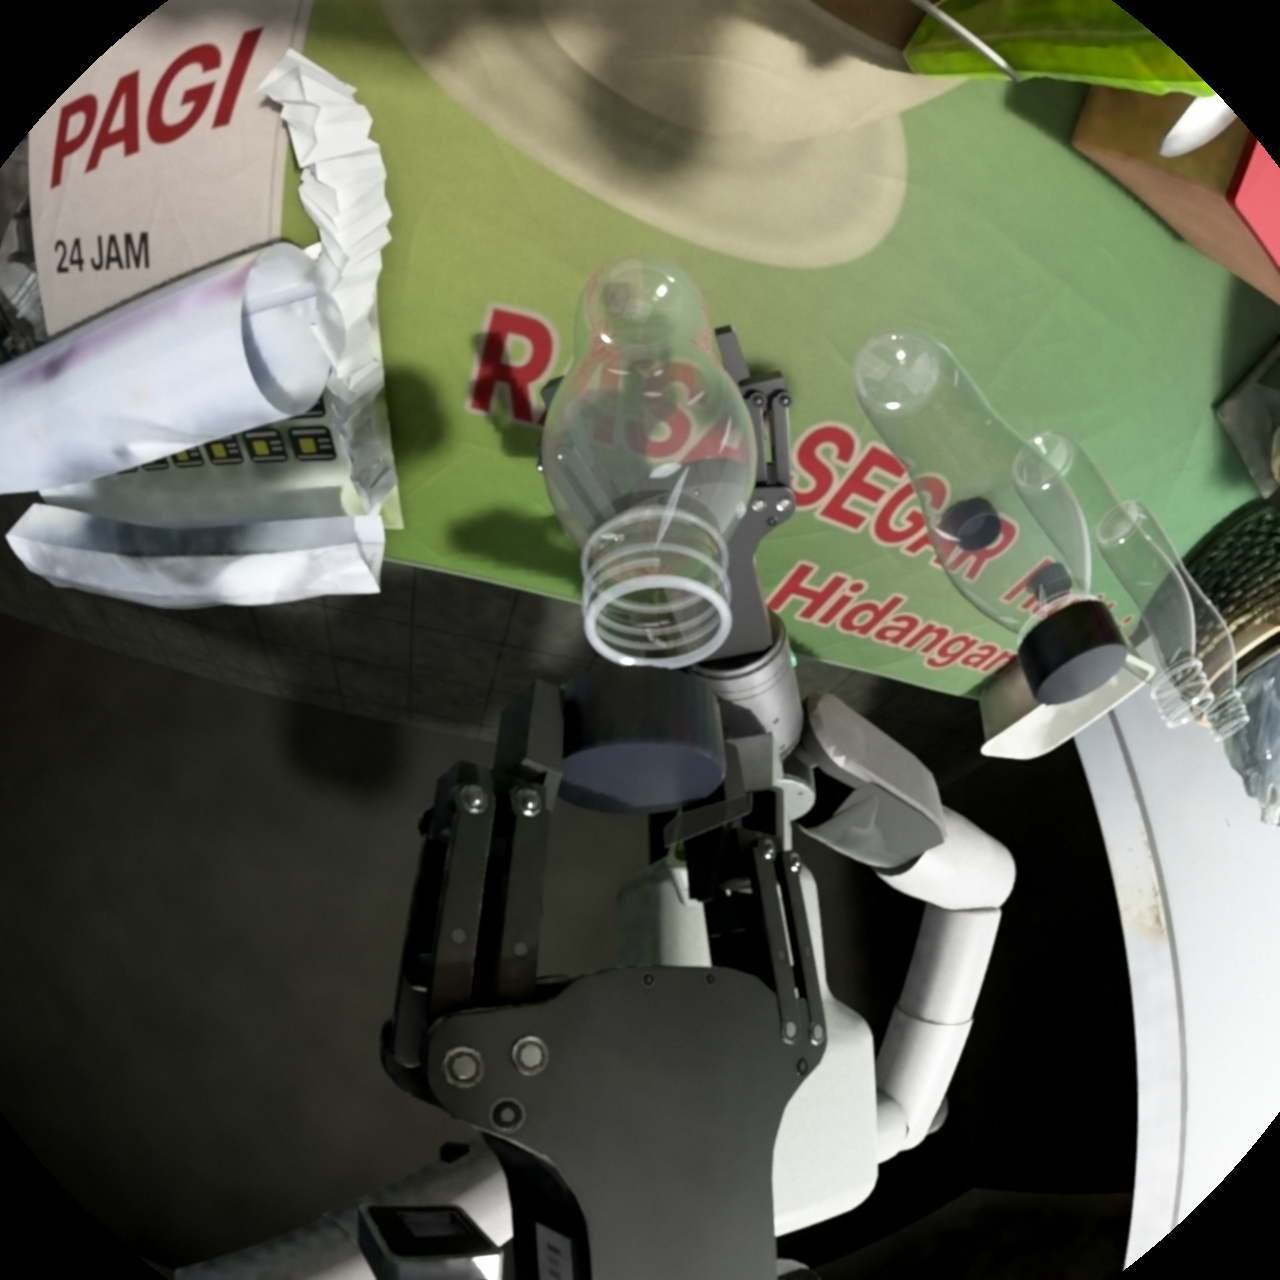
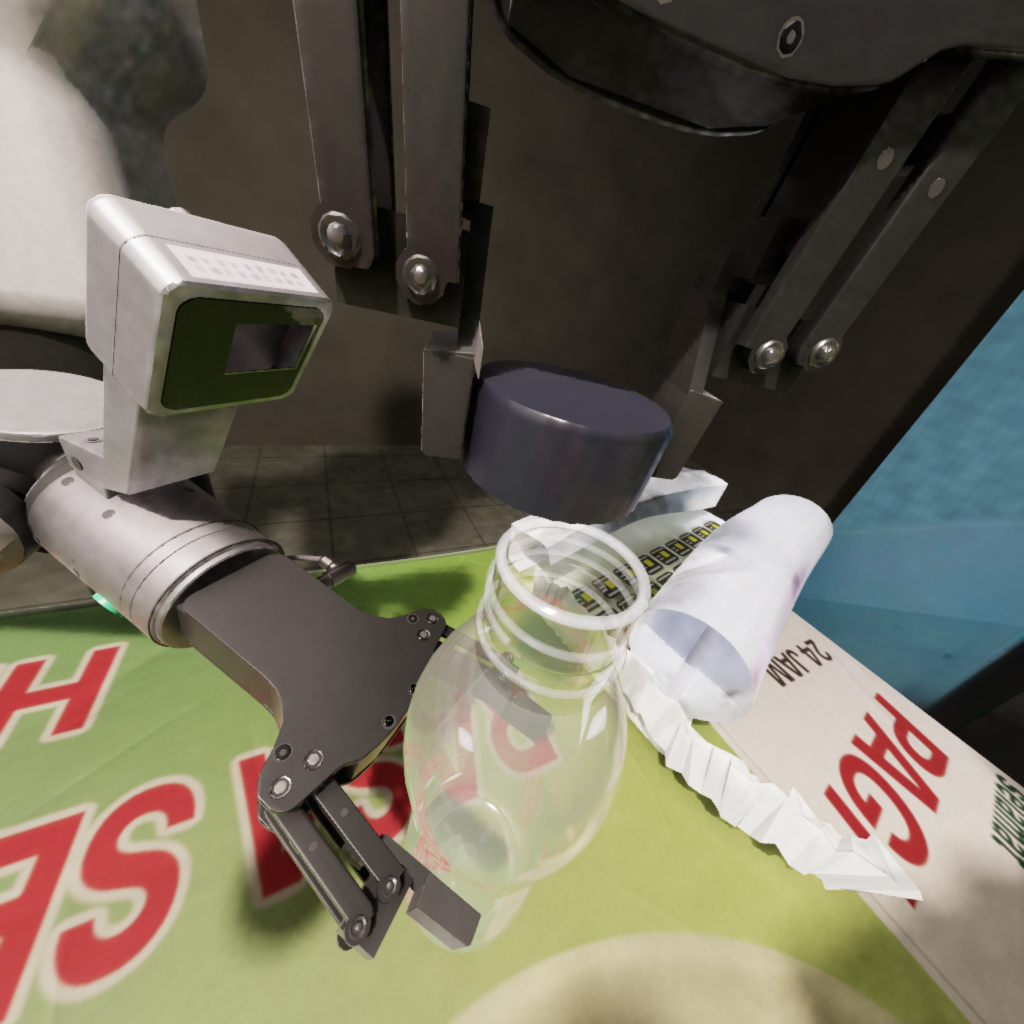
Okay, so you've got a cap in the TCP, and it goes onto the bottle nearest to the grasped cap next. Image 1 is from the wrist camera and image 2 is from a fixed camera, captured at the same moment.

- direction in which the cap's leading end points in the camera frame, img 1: [-0.03, -0.78, 0.63]
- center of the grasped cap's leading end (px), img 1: [633, 714]
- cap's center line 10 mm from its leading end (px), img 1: [634, 752]
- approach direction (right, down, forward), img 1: [-0.01, -0.81, 0.59]
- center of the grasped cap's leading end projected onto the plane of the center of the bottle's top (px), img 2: [537, 516]

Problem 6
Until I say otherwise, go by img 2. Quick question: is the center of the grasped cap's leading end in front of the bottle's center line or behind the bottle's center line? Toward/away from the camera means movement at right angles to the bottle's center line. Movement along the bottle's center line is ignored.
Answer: behind

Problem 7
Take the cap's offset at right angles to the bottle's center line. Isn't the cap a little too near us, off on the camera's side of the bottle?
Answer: No
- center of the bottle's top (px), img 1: [657, 631]
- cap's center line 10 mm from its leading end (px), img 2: [563, 427]
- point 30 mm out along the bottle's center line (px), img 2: [625, 424]
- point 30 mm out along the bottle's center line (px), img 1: [662, 753]
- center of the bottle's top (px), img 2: [574, 559]
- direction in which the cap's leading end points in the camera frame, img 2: [-0.21, 0.80, 0.57]
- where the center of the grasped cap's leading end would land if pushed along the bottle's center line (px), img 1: [632, 668]

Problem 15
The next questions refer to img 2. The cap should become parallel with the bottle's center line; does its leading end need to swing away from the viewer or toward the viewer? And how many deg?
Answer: toward, 2°

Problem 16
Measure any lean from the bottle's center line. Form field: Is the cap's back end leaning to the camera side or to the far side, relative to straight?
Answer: The back end leans 2° to the camera side.
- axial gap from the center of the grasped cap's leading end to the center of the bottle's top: 13.0 mm
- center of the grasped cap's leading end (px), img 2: [550, 468]

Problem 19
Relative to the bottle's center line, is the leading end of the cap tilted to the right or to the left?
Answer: left
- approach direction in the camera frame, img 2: [-0.19, 0.83, 0.53]

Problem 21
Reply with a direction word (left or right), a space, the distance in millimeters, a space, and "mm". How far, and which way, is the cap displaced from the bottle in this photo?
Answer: left 10.9 mm

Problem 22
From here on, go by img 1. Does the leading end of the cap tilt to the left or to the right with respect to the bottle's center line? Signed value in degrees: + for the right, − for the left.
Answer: -1
